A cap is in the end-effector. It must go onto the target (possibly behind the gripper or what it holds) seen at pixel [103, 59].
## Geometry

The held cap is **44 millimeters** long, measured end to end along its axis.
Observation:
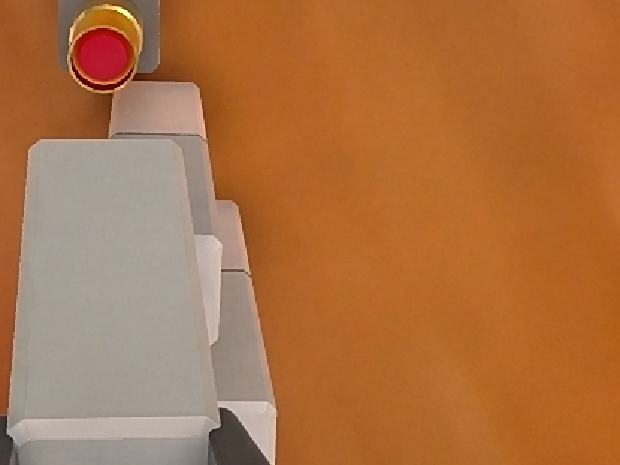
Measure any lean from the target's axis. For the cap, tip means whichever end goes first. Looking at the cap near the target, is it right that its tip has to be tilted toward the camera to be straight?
No
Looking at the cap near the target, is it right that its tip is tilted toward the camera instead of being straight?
Yes
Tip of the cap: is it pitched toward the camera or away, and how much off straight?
Toward, 16°
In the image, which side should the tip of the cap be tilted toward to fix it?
Right
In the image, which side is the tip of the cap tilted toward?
Left
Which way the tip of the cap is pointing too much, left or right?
It points too much to the left.
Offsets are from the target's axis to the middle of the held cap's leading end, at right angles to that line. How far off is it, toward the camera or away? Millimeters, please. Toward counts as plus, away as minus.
-7.2 mm
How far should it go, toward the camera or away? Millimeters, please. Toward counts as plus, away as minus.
+7.2 mm
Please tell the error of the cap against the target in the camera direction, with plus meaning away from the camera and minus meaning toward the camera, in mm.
+7.2 mm
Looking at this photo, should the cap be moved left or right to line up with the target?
It should be moved left.
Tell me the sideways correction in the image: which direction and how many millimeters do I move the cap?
Left, 3.2 mm
